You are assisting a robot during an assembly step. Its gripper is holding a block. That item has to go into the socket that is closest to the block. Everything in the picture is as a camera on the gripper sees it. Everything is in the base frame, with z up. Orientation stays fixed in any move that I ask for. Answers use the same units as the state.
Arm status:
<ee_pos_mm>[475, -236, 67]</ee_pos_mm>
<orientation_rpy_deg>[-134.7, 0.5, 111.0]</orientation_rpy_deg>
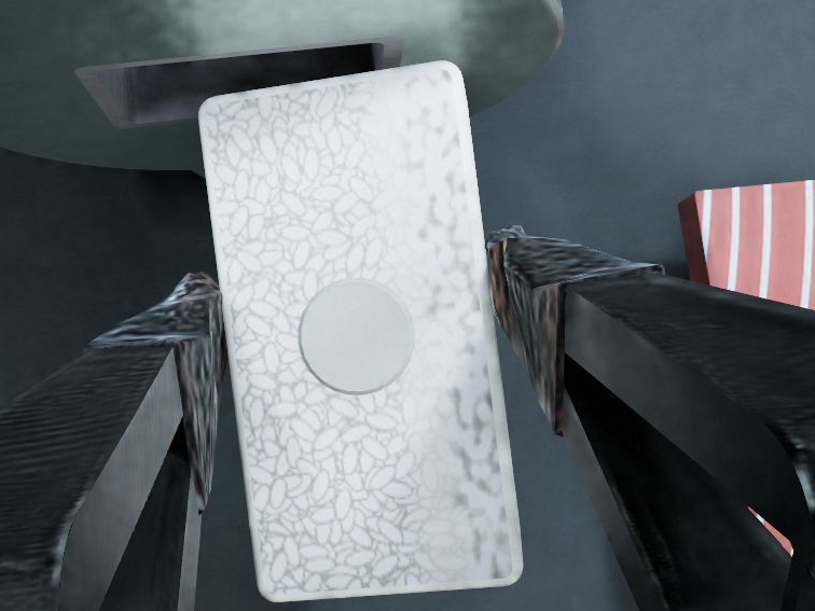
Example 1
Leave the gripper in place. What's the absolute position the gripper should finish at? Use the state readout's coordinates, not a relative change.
[475, -236, 67]
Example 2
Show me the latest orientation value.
[-134.7, 0.5, 111.0]
